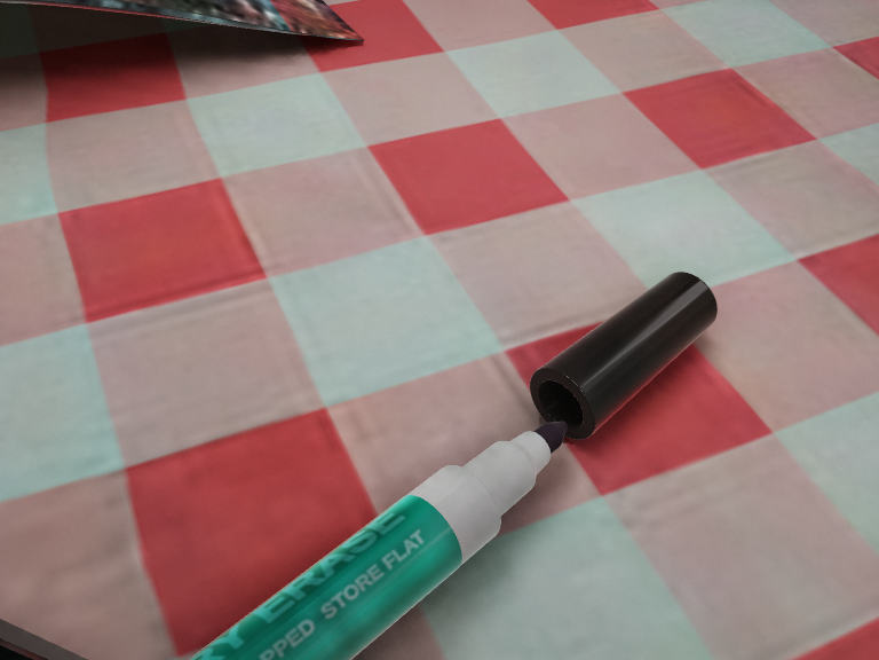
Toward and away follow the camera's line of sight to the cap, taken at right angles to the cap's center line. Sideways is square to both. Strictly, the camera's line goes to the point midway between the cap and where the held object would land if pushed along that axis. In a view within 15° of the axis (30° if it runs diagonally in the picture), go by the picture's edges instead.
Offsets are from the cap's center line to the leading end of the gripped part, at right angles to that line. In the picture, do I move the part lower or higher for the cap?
Move it higher in the picture.
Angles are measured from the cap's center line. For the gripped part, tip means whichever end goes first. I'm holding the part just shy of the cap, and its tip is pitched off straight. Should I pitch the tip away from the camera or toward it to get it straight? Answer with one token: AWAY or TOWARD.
TOWARD
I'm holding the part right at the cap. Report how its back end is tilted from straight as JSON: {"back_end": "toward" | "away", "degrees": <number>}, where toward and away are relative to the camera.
{"back_end": "toward", "degrees": 4}
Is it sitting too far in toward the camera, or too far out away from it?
Too far in toward the camera
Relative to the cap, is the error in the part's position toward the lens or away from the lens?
Toward the lens
